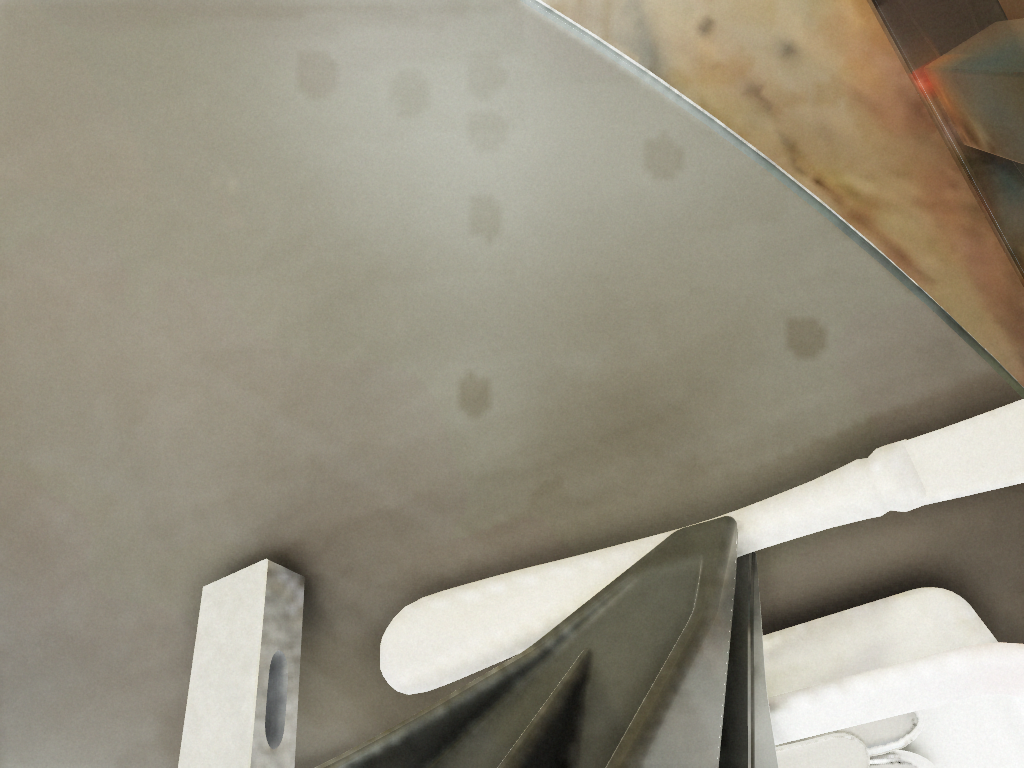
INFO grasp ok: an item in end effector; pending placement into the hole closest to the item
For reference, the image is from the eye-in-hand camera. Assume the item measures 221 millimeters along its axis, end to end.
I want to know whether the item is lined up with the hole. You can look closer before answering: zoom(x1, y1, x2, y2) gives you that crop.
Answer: zoom(140, 248, 660, 768)
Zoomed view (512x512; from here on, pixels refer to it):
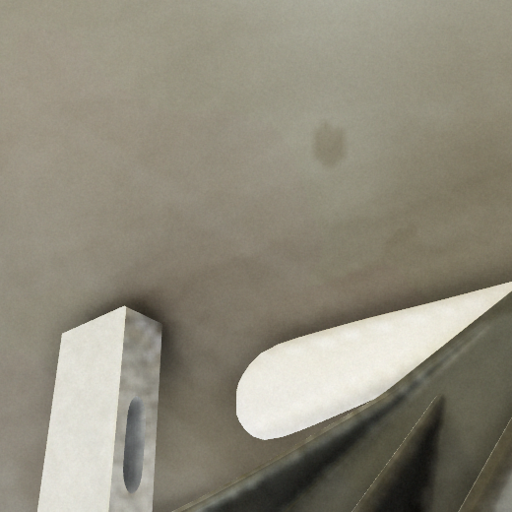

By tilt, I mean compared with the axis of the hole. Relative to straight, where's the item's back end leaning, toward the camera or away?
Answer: It's leaning toward the camera.

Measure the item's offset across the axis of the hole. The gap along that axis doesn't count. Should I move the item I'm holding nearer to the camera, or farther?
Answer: I should move it nearer.

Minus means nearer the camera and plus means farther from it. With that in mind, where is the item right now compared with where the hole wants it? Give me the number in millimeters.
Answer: +10.9 mm
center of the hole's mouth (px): (134, 443)
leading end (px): (237, 404)
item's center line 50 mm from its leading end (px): (425, 337)
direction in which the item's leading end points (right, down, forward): [-0.83, 0.40, 0.38]
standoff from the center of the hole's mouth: 22.0 mm
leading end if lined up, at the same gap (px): (210, 415)
